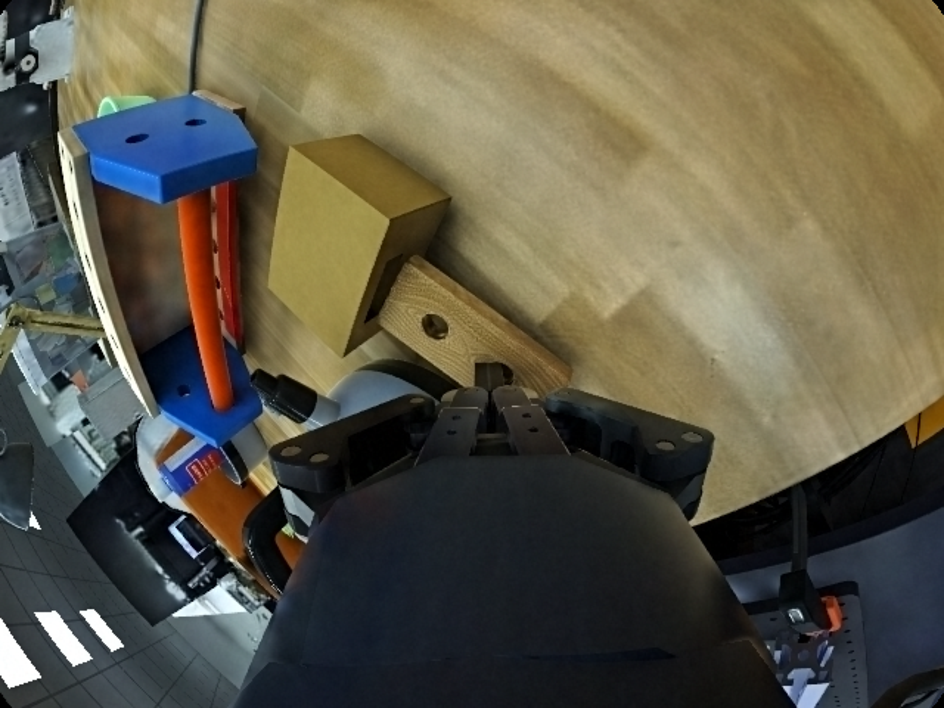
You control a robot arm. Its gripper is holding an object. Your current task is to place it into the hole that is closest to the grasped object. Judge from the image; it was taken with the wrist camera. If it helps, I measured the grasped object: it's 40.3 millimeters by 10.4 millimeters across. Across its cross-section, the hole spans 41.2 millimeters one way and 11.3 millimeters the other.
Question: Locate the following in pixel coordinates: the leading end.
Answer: (393, 288)
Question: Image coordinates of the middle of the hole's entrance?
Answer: (382, 290)
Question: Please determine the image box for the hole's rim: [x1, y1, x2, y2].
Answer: [363, 252, 403, 324]
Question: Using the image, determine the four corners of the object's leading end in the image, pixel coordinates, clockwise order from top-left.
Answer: (404, 260), (415, 252), (385, 312), (374, 322)
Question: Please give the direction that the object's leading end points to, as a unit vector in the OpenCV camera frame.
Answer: [-0.81, -0.59, -0.05]
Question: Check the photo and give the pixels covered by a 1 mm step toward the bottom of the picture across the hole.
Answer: 2.2
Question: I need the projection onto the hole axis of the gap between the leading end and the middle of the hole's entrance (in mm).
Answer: 3
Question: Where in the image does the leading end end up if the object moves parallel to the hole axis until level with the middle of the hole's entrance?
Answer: (389, 285)
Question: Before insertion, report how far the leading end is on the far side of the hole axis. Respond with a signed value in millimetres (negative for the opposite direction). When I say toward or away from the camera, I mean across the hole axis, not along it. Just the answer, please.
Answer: 3
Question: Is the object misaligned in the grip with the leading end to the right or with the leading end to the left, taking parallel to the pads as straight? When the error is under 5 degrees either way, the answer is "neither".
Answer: left
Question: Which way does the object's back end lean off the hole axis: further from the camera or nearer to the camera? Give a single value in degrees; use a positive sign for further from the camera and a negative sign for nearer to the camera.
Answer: 7
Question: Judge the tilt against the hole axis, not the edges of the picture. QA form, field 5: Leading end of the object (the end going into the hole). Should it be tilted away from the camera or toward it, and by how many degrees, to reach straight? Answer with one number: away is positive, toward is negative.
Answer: 7°
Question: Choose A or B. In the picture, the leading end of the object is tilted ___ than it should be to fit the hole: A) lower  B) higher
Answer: A
